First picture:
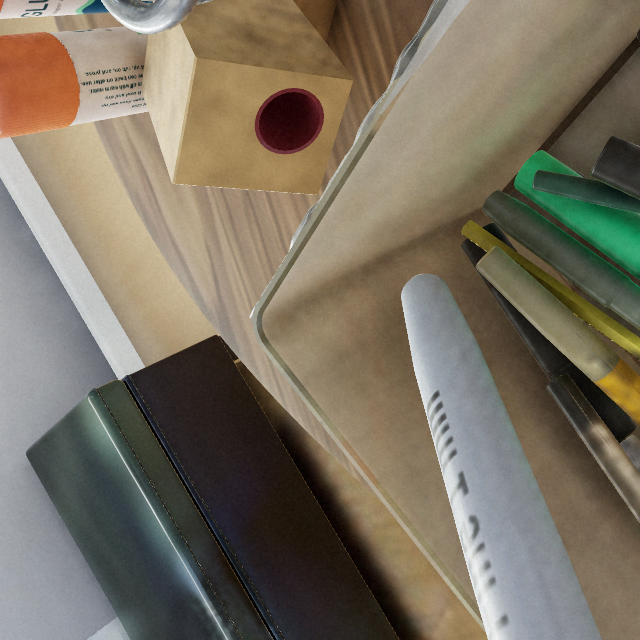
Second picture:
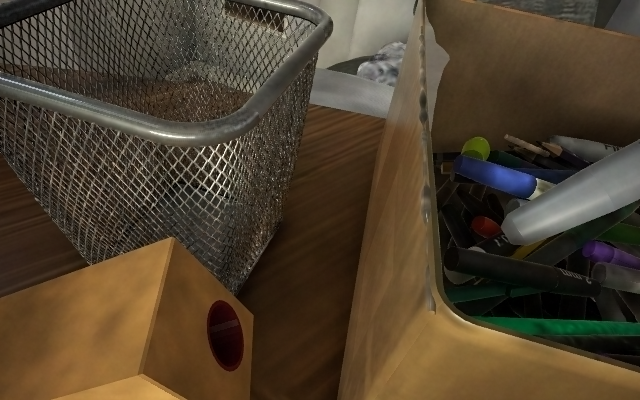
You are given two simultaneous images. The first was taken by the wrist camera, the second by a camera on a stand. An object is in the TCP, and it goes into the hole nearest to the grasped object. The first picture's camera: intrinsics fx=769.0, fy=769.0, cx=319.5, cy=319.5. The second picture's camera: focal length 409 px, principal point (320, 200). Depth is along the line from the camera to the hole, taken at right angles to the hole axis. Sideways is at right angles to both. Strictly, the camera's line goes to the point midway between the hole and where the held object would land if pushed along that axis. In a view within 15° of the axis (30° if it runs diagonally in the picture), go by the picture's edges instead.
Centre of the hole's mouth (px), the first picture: (289, 122)
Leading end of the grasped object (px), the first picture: (421, 284)
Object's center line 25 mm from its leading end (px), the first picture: (451, 372)
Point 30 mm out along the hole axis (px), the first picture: (325, 183)
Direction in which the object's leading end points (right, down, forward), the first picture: [-0.09, -0.60, 0.80]
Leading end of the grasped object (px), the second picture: (505, 235)
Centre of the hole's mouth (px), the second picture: (226, 334)
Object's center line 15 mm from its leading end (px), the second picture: (567, 205)
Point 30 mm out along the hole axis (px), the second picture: (331, 304)
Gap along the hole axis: 75.4 mm
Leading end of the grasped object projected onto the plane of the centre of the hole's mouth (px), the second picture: (232, 317)
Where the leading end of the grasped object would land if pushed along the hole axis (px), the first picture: (303, 100)

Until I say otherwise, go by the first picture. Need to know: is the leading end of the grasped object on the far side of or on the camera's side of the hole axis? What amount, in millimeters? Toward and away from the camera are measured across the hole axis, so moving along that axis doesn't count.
3.1 mm to the camera's side

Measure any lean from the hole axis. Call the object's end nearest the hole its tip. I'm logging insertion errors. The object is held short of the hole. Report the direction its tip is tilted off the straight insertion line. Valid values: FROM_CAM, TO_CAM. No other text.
FROM_CAM

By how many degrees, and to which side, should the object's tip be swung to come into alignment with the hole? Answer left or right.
8 degrees, left
